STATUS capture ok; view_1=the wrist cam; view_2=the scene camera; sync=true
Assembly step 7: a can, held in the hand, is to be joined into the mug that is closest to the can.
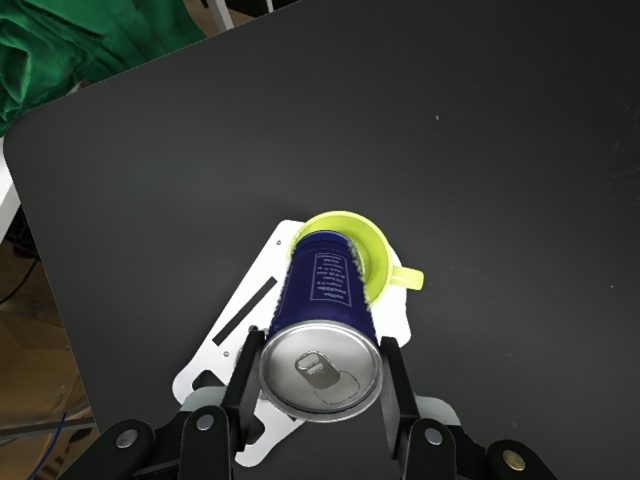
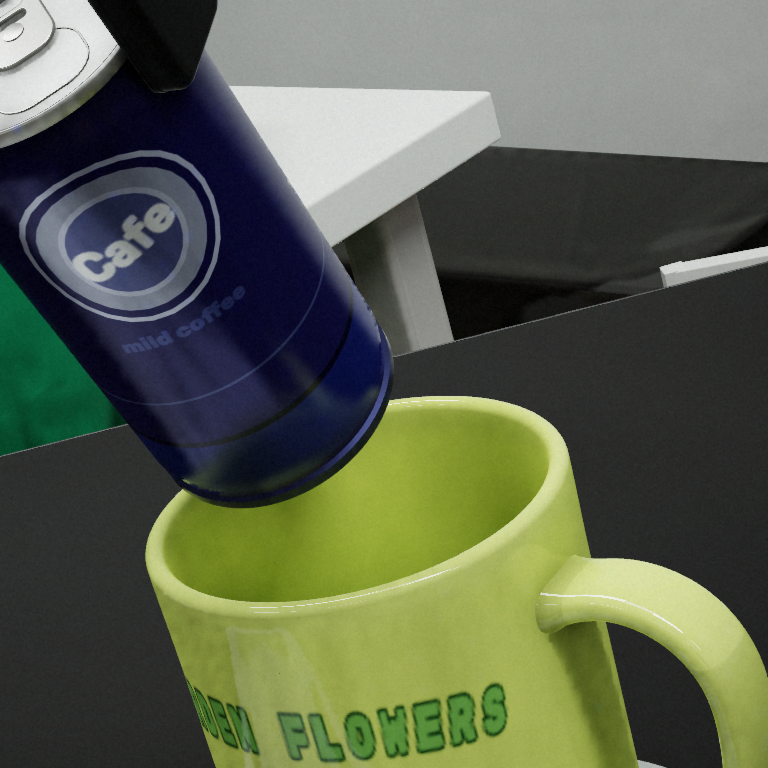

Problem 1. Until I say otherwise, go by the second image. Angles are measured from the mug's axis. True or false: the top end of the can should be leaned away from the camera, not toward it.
True
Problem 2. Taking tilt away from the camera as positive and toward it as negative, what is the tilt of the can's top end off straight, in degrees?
-24°
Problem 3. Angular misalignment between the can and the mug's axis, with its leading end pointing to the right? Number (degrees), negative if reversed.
13
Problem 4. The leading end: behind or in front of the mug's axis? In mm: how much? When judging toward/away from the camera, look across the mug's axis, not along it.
behind, 6 mm
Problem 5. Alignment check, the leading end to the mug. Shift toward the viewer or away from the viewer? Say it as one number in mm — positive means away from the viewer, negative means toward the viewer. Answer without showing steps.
-6
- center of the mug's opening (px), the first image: (339, 263)
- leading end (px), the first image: (325, 262)
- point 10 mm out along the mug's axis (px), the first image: (339, 263)
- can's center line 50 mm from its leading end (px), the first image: (323, 299)
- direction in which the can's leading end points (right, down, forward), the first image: [0.03, -0.36, 0.93]
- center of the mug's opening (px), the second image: (353, 494)
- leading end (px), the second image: (276, 401)
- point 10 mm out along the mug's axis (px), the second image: (340, 449)
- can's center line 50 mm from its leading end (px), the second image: (162, 242)
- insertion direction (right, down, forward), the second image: [0.24, 0.89, 0.39]
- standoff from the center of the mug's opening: 21 mm
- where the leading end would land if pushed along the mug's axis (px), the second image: (303, 496)
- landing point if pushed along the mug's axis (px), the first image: (325, 263)
